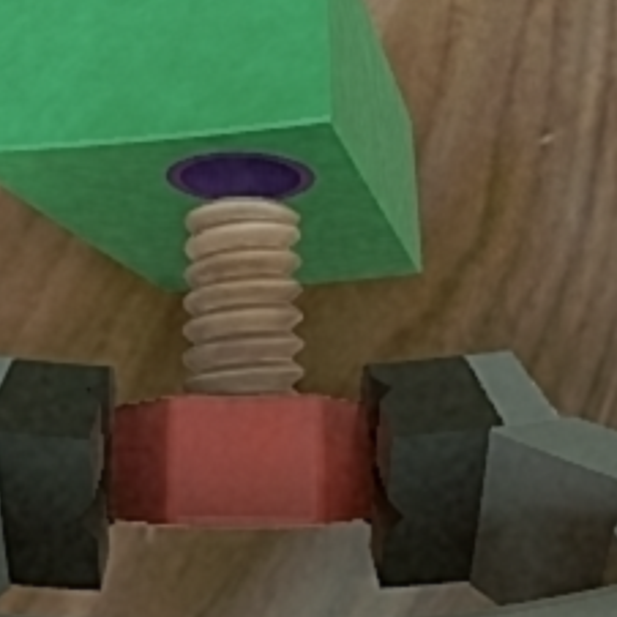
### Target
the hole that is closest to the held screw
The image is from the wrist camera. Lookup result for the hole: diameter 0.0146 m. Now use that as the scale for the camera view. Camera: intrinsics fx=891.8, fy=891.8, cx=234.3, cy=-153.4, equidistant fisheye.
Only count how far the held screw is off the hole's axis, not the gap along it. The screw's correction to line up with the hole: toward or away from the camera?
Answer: Away

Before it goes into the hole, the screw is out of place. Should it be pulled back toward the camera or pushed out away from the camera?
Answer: Pushed out

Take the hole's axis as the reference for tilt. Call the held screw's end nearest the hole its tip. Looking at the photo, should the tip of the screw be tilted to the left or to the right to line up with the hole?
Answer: To the right.

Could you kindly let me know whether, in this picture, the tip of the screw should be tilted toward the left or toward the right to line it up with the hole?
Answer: The tip should be tilted toward the right.

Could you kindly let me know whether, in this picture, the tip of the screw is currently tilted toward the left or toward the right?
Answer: The tip is tilted toward the left.
